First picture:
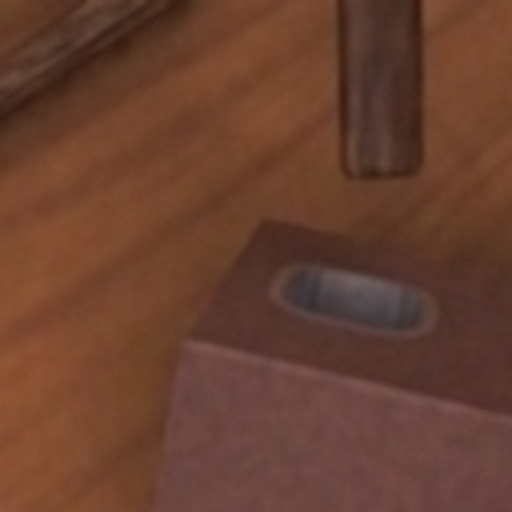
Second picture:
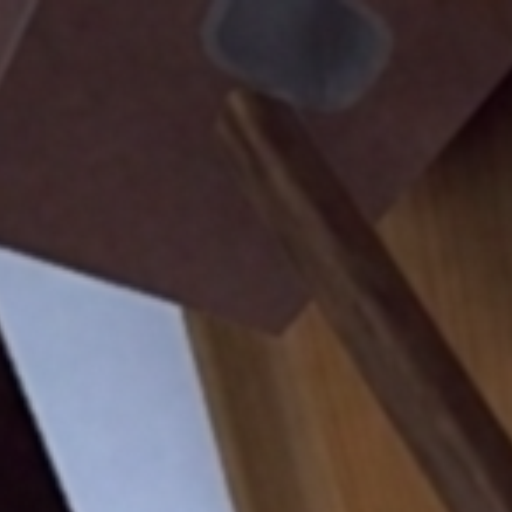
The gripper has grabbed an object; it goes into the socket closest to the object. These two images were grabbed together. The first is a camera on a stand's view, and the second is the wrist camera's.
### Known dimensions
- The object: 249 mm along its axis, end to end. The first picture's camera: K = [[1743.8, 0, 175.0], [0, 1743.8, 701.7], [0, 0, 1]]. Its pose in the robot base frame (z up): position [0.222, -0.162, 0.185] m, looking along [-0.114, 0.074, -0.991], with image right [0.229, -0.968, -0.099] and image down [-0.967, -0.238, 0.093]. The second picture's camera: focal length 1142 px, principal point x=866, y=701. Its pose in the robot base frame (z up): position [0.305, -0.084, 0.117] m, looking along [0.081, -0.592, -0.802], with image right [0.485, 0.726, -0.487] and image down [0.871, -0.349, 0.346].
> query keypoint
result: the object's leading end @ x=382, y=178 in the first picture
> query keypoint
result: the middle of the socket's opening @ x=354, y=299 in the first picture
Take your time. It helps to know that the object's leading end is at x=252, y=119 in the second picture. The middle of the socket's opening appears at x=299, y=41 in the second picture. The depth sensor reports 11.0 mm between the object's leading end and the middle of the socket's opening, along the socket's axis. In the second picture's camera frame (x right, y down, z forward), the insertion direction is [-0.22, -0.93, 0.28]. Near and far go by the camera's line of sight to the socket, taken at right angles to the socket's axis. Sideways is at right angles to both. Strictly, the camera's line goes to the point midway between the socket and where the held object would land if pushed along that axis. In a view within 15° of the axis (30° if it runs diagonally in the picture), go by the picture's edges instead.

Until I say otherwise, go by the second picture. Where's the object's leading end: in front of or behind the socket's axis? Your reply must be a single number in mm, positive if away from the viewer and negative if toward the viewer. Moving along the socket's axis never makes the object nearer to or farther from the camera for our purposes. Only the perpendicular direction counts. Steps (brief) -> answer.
The second picture: leading end at x=252, y=119, socket at x=299, y=41
The first picture: leading end at x=382, y=178, socket at x=354, y=299
Let g be the gap along the axis, d the offset away from the second picture's camera, and s the offset to the right in the second picture
s ≈ -4.1 mm
In the second picture it looks 5.9 mm out along the axis: 0.67 g + 0.74 d + 0.02 s = 5.9
In the first picture it looks 0.0 mm across the axis (right is positive): 0.91 d - 0.41 s = 0.0
Solving: g = 11.0 mm, d = -1.8 mm
So: -1.8
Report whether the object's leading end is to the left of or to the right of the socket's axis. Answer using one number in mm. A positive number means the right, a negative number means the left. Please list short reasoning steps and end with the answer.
Leading end at x=252, y=119, socket at x=299, y=41
Gap along the axis ≈ 11.0 mm
Pushed straight in, it lands at x=243, y=15
Its miss has a component of 54.6 px to the left
Scale that way ≈ 13.41 px/mm
Offset = 54.6 / 13.41 = 4.1 mm
So: -4.1
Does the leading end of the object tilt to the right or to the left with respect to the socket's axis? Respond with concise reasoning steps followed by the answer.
Leading end at x=252, y=119
30 mm back along its center line: x=429, y=395
If it were straight, that would be at x=278, y=443
The difference has a component of 153.6 px to the right
At about 14.79 px/mm, that's 153.6 / 14.79 = 10.4 mm
Its back end leans asin(10.4 / 30) = 20° that way, so its leading end points to the left
So: Left
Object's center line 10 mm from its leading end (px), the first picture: x=380, y=34
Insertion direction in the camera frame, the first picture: [-0.16, 0.82, 0.54]
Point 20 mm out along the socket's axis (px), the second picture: x=318, y=231
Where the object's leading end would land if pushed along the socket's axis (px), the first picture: x=350, y=317
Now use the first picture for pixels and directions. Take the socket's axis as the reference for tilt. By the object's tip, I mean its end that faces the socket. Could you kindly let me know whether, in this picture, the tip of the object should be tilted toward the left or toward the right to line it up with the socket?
The tip should be tilted toward the left.
